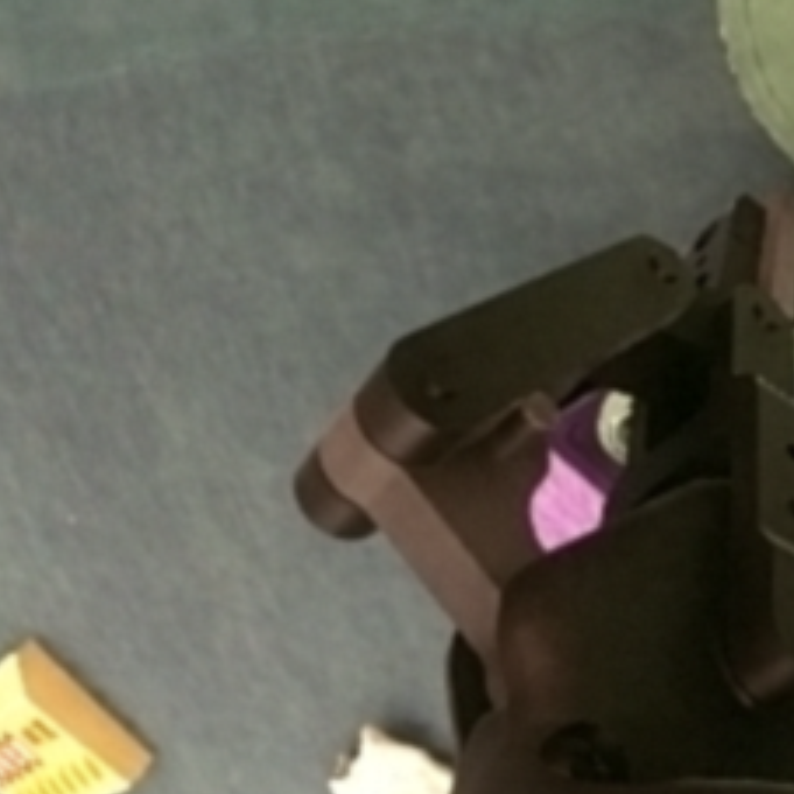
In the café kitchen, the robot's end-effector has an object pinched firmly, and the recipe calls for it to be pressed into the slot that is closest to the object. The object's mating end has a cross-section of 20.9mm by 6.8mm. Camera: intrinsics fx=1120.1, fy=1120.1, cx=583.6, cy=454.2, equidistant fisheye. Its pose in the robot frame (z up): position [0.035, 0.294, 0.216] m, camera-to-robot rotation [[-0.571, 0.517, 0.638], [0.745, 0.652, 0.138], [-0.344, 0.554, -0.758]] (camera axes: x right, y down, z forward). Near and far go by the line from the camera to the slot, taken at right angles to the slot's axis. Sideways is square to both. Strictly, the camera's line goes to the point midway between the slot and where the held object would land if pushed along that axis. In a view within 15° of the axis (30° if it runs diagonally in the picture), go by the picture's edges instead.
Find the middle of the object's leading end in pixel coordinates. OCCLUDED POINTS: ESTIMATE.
(619, 450)
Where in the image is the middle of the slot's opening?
(607, 463)
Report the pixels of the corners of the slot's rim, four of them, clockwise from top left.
(575, 421), (649, 486), (639, 507), (562, 440)
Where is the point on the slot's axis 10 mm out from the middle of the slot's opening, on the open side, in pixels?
(635, 439)
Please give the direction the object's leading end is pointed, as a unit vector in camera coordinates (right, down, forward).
[-0.57, 0.50, 0.65]
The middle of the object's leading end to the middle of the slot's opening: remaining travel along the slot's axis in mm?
0.8 mm
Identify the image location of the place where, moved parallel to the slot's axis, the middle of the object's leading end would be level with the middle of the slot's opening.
(617, 452)
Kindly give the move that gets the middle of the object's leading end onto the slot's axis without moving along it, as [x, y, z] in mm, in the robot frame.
[0.0, -0.7, 5.0]
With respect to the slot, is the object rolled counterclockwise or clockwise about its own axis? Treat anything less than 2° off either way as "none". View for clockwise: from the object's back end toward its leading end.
Counterclockwise
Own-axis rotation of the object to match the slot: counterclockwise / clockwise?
Clockwise
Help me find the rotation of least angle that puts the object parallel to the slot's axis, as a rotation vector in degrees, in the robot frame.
[0, -1, 0]
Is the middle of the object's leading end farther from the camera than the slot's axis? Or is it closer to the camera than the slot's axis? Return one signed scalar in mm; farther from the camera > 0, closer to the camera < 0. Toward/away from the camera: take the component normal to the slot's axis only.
5.1
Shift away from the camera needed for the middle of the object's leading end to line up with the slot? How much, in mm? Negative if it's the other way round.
-5.1
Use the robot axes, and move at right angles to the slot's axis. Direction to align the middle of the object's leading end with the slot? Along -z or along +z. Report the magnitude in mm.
5.0 mm +z
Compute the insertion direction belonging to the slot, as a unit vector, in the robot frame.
[1.00, 0.00, 0.00]
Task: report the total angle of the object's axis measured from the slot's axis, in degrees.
1
